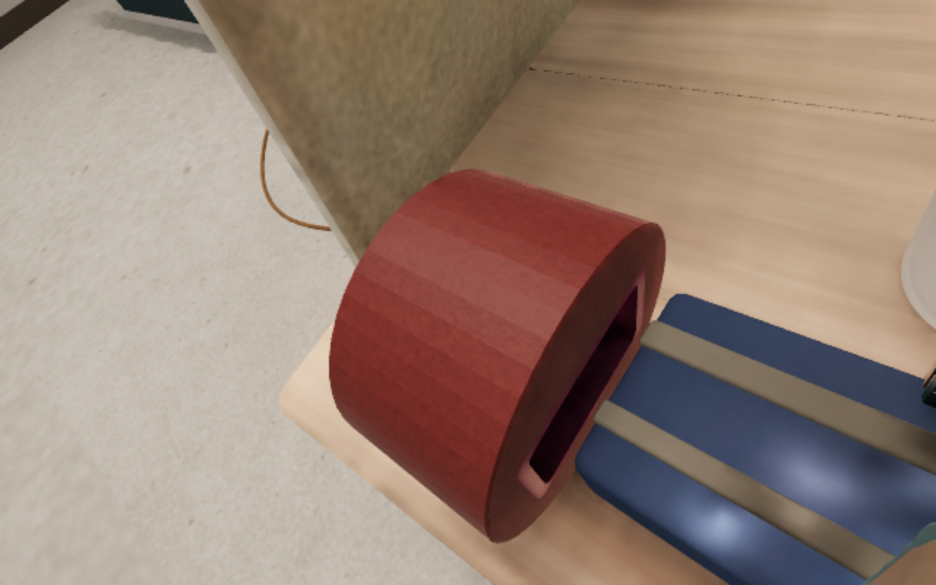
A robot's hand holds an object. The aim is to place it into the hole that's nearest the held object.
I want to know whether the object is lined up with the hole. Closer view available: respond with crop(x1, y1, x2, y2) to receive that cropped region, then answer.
crop(406, 55, 936, 585)
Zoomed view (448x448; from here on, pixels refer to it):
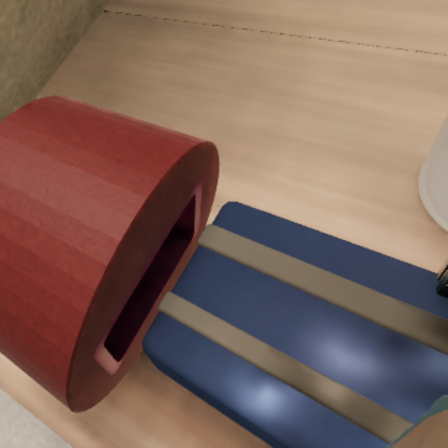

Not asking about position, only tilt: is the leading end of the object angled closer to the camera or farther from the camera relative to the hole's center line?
Farther

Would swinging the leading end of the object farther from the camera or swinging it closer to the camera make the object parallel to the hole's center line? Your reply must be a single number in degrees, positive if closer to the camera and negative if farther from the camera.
4
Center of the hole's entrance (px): x=155, y=280
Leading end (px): x=187, y=282
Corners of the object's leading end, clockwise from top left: x=225, y=193, x=225, y=238, x=152, y=364, x=135, y=342
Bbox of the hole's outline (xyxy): [101, 189, 195, 364]
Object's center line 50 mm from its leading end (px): x=365, y=374
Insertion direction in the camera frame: [-0.77, -0.38, 0.51]
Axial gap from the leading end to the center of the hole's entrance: 9.3 mm
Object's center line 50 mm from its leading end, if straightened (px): x=362, y=373
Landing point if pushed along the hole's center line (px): x=161, y=269
